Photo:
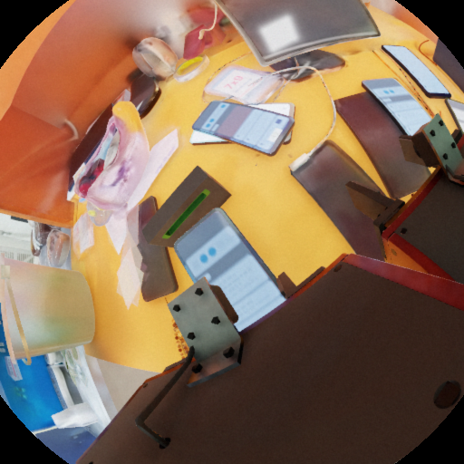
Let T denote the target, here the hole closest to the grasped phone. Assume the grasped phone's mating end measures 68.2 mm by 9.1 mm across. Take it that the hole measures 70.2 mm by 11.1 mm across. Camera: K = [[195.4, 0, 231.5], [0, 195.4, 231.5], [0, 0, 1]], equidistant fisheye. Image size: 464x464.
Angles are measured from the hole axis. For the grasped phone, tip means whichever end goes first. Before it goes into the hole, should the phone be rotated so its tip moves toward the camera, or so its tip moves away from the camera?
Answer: It should be rotated so its tip moves away from the camera.
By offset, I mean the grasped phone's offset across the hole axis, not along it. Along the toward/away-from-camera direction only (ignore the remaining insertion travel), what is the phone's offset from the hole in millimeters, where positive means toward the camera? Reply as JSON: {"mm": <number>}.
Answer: {"mm": 16.3}
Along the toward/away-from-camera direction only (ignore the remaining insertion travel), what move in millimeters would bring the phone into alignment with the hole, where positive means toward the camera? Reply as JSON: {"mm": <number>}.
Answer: {"mm": -16.3}
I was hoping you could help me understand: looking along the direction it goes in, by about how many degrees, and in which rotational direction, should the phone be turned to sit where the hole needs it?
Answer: 6° counterclockwise
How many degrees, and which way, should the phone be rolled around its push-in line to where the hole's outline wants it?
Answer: 6° counterclockwise.
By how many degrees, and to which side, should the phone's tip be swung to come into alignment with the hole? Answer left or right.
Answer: 2 degrees, left
